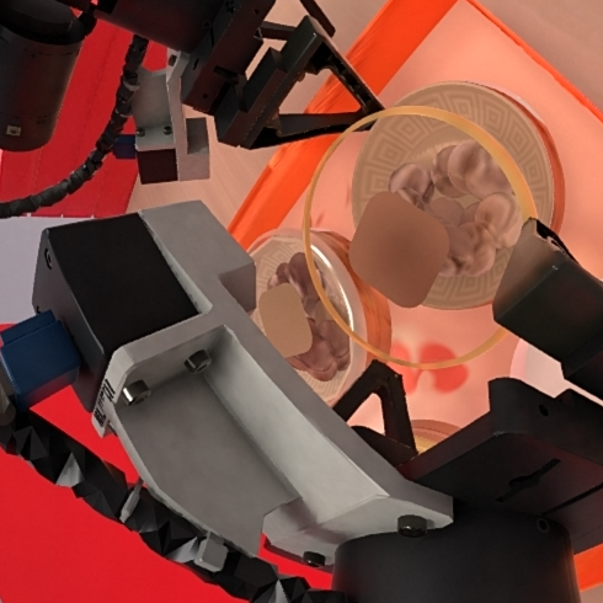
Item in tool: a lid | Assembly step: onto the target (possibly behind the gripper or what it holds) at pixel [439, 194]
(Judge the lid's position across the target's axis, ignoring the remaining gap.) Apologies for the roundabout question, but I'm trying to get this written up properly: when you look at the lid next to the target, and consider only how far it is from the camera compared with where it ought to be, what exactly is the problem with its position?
It's too far from the camera
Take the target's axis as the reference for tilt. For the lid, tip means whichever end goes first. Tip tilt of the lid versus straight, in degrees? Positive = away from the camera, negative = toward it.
+4°
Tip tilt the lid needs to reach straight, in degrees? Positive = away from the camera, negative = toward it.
-4°
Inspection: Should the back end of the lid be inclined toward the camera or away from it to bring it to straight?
The back end should be inclined 4° away from the camera.
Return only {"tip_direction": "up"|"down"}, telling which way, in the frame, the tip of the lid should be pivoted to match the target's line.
{"tip_direction": "down"}
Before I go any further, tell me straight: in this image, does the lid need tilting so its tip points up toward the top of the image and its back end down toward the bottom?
No
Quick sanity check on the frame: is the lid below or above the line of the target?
Below
